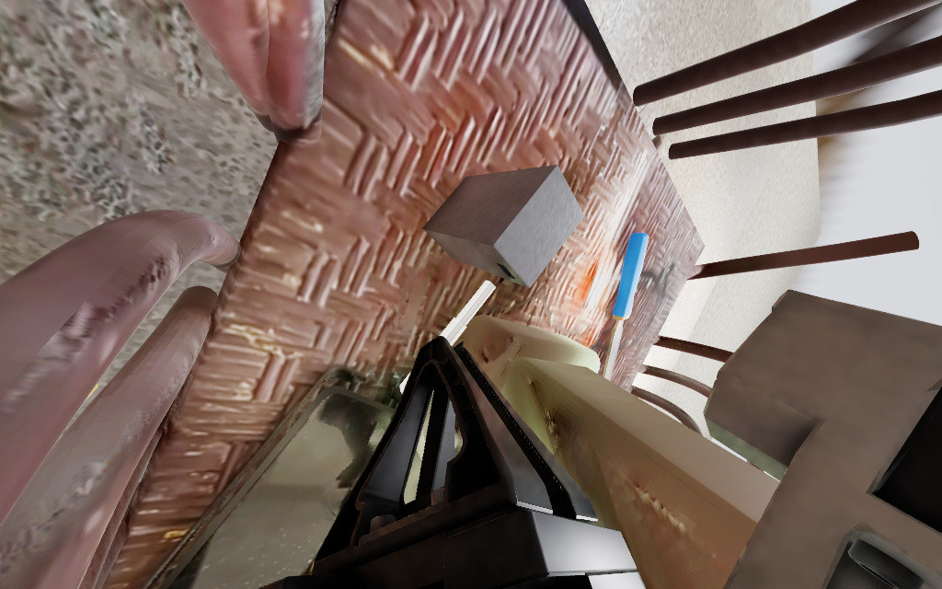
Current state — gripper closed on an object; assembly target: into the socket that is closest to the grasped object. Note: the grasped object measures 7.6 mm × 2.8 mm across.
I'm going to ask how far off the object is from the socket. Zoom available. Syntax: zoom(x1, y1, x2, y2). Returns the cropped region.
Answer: zoom(430, 230, 530, 330)
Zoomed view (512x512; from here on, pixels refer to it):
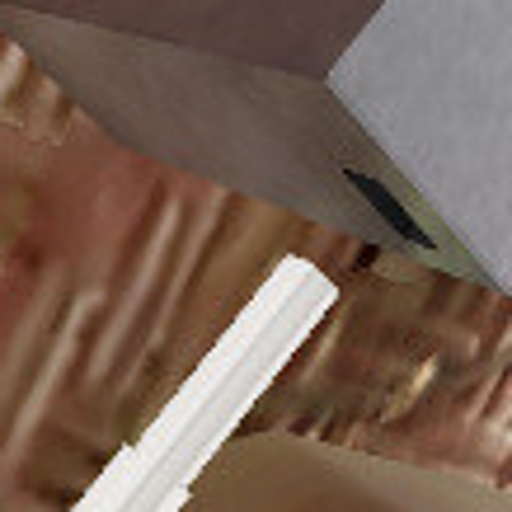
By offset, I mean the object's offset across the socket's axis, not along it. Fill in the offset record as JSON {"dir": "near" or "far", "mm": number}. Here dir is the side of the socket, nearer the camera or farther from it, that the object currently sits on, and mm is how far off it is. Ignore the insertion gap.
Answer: {"dir": "far", "mm": 5.7}
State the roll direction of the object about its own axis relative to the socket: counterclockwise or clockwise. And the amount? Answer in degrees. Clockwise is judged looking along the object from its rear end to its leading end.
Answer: Unclear from this view: somewhere between 10 deg clockwise and 18 deg counterclockwise. A closer look or another angle would help.
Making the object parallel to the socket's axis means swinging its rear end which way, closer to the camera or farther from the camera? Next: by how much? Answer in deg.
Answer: Closer, 1 deg
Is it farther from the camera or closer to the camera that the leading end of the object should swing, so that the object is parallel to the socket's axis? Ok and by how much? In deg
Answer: Farther, 1 deg
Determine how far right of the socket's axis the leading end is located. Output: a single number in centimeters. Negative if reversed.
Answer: -0.20
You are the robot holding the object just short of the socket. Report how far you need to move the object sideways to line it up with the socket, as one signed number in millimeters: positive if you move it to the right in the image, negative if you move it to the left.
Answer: +2.0 mm
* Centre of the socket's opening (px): (391, 210)
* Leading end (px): (315, 272)
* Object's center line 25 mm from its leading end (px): (151, 478)
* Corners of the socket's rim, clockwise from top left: (338, 167), (379, 180), (443, 253), (402, 238)
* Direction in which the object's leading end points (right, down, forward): [0.62, -0.78, 0.10]
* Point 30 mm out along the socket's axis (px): (189, 468)
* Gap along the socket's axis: 0.78 cm
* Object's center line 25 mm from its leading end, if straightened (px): (152, 479)
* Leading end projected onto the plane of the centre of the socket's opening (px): (364, 209)
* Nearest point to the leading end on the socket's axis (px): (339, 276)
